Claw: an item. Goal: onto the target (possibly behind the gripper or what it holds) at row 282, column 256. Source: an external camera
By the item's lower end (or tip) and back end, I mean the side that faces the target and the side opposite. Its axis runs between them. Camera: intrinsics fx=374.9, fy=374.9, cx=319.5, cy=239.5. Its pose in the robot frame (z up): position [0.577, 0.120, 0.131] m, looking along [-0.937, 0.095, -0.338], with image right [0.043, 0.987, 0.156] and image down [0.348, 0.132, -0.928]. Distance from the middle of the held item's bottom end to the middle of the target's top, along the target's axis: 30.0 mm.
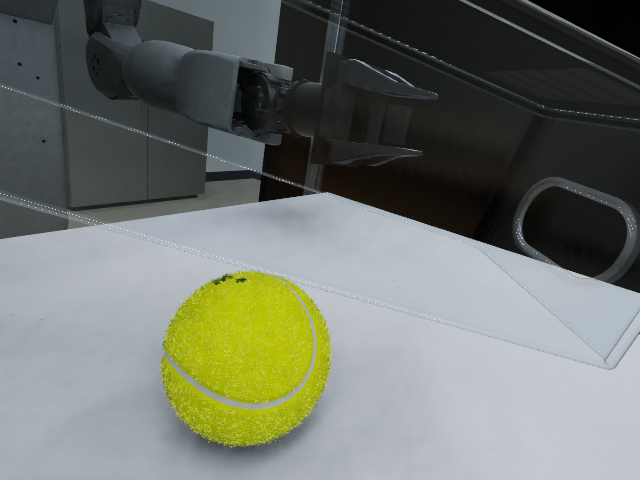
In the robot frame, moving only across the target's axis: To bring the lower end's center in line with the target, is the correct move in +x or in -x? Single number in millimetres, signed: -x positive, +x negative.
-2.4

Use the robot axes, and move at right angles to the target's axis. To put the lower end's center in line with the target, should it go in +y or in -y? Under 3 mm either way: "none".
+y

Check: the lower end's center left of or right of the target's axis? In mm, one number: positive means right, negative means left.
-9.8

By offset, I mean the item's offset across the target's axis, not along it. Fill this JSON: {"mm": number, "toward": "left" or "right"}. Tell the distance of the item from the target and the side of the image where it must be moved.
{"mm": 9.8, "toward": "right"}

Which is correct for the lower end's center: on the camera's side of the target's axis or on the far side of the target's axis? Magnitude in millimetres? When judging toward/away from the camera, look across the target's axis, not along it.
Far side, 3.4 mm

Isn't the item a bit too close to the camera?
No

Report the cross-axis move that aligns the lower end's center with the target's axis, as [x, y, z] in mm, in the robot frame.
[2.4, 10.1, 0.0]

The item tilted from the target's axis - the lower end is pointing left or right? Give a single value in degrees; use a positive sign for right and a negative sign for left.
-11

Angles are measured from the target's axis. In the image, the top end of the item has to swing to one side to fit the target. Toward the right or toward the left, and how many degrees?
Toward the left, 11°

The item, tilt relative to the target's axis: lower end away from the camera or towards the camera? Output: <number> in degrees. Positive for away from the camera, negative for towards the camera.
+3

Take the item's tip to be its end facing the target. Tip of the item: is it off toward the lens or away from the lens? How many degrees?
Away from the lens, 3°

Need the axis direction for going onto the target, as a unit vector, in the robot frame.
[0.00, 0.00, -1.00]

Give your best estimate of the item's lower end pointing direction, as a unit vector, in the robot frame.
[-0.03, -0.19, -0.98]

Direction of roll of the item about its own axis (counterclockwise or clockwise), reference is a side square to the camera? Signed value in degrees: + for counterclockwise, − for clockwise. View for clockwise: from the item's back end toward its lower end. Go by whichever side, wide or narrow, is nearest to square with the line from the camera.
-2
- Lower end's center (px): (236, 199)
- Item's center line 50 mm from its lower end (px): (280, 51)
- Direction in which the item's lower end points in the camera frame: [-0.35, 0.87, 0.34]
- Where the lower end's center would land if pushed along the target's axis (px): (230, 275)
